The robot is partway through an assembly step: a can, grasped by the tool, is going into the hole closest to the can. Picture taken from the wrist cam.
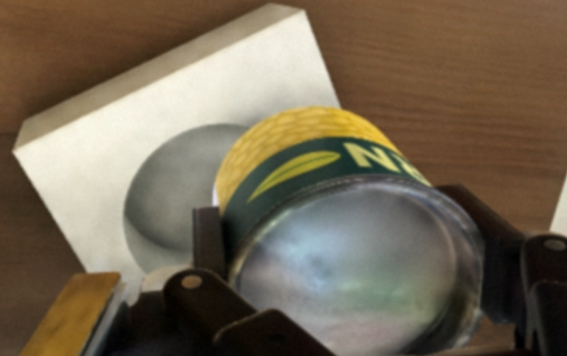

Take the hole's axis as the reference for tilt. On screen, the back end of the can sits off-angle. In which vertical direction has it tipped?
Down

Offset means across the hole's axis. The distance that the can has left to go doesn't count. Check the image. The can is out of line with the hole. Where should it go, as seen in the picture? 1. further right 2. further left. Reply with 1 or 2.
2

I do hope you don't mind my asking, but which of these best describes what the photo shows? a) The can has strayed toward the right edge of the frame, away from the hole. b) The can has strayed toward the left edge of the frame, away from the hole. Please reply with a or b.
a

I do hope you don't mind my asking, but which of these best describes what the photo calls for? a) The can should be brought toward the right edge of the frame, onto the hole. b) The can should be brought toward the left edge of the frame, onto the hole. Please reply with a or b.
b

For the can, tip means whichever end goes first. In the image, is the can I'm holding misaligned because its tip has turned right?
Yes

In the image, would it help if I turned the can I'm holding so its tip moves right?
No

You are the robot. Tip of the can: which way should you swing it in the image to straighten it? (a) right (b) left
b

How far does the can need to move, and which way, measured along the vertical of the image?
8 mm toward the bottom

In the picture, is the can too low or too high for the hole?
It's too high in the picture.

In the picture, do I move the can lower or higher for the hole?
Move it lower in the picture.
